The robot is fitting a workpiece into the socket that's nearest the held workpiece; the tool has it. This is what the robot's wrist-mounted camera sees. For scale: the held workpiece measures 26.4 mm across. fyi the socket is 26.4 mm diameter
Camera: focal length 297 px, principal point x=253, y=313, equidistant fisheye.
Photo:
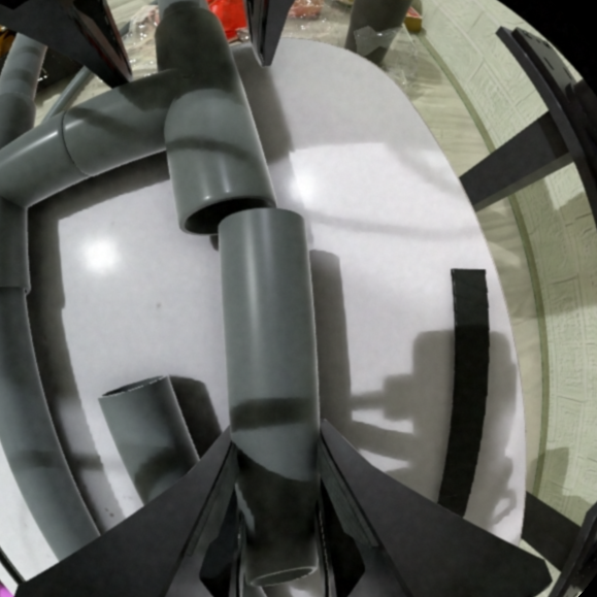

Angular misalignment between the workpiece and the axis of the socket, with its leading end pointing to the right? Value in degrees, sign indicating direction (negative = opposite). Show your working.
Leading end at x=261, y=225
50 mm back along its center line: x=272, y=392
If it were straight, that would be at x=298, y=387
The difference has a component of 26.1 px to the left
At about 3.39 px/mm, that's 26.1 / 3.39 = 7.7 mm
Its back end leans asin(7.7 / 50) = 9° that way, so its leading end points to the right
Answer: 9
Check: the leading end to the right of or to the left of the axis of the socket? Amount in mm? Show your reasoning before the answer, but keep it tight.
Leading end at x=261, y=225, socket at x=228, y=217
Gap along the axis ≈ 5.8 mm
Pushed straight in, it lands at x=257, y=207
Its miss has a component of 30.7 px to the right
Scale that way ≈ 3.21 px/mm
Offset = 30.7 / 3.21 = 9.6 mm
Answer: 9.6 mm right
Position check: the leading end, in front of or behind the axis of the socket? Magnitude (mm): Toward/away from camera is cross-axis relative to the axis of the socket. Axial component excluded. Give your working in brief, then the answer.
Leading end at x=261, y=225, socket at x=228, y=217
Gap along the axis ≈ 5.8 mm
Pushed straight in, it lands at x=257, y=207
Its miss has a component of 2.8 px toward the viewer
Scale that way ≈ 1.11 px/mm
Offset = 2.8 / 1.11 = 2.5 mm
Answer: 2.5 mm in front
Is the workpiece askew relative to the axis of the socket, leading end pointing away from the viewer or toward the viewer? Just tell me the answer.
away
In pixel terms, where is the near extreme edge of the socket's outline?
x=222, y=201
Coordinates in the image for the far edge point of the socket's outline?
x=233, y=229
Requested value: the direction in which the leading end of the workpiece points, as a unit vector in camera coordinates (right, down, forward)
[-0.06, -1.00, 0.07]
